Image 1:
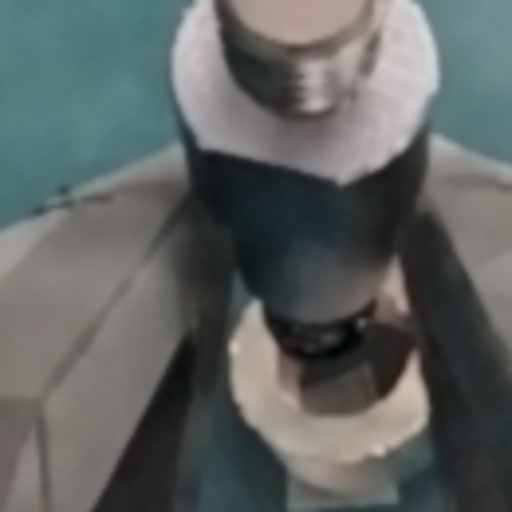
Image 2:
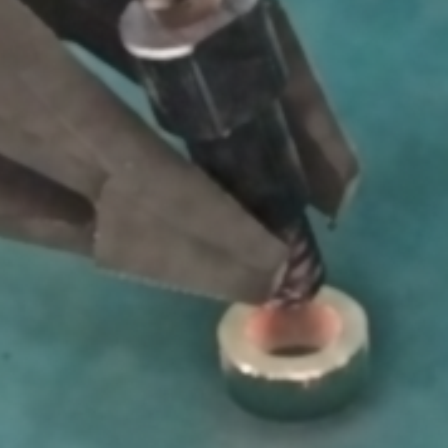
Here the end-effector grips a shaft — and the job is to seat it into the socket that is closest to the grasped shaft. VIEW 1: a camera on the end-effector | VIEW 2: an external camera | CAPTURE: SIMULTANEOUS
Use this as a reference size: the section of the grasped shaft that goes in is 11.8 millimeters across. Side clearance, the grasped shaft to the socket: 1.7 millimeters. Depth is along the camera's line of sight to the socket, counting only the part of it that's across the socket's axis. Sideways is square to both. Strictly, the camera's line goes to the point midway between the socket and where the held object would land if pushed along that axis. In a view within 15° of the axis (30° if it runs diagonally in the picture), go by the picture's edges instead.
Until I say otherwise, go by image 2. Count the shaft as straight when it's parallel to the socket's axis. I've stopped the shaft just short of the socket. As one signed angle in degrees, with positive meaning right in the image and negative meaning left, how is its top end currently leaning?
-12°
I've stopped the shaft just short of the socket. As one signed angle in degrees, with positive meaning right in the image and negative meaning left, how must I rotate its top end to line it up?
12°
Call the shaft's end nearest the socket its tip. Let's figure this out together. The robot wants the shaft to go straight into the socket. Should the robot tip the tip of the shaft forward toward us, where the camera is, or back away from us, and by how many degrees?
Forward toward us, 7 degrees.
